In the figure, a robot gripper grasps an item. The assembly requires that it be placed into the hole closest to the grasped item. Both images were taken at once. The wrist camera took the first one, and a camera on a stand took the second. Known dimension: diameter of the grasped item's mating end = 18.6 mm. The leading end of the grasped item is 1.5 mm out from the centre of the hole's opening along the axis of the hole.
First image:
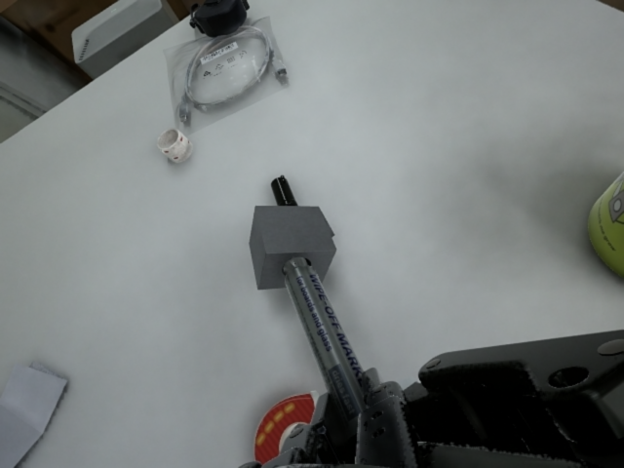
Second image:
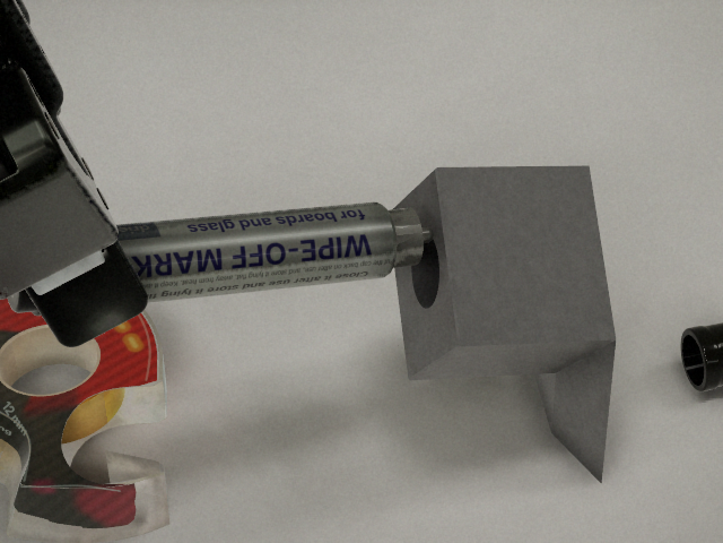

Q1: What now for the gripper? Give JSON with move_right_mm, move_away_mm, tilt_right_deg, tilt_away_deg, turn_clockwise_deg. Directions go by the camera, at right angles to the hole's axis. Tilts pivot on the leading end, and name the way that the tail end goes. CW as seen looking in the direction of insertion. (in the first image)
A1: {"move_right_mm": 1.1, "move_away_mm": 12.9, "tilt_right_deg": -6, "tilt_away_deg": 1, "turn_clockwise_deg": 0}
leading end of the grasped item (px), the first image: (291, 258)
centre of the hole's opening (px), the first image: (296, 267)
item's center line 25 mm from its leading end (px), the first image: (306, 290)
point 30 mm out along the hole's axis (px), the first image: (308, 308)
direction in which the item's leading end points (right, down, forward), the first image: [-0.35, -0.67, 0.65]
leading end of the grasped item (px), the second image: (432, 234)
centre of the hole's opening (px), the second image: (425, 270)
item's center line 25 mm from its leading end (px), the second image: (338, 243)
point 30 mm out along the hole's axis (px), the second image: (310, 273)
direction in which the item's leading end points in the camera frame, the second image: [0.91, -0.10, 0.40]
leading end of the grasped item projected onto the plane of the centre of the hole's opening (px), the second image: (438, 233)
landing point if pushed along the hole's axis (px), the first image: (291, 256)
